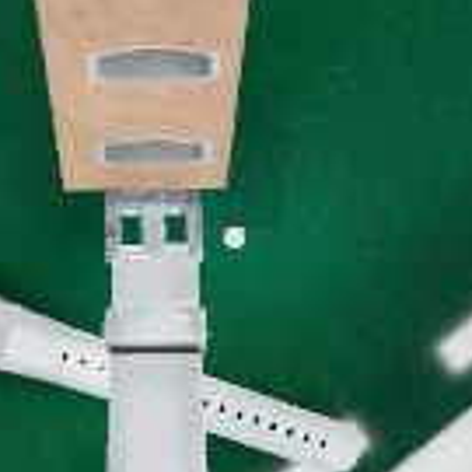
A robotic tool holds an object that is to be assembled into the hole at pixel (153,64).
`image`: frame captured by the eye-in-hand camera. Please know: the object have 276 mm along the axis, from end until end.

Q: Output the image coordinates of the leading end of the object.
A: (152, 190)
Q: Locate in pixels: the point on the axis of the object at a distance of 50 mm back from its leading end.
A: (150, 392)
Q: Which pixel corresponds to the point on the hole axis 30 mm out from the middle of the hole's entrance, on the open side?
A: (157, 178)
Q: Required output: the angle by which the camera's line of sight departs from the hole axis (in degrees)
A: 37°
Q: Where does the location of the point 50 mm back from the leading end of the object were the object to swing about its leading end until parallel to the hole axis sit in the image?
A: (158, 393)
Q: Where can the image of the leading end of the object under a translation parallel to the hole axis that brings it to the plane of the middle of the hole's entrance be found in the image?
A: (150, 124)
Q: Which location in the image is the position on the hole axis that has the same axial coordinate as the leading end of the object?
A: (156, 134)
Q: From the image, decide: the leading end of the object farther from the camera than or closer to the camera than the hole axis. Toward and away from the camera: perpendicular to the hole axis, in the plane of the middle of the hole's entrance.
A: Farther
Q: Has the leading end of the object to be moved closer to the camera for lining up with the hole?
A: Yes
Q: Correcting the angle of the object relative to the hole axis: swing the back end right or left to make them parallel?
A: Right
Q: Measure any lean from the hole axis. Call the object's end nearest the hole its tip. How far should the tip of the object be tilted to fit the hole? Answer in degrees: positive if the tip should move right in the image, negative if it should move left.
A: -2°
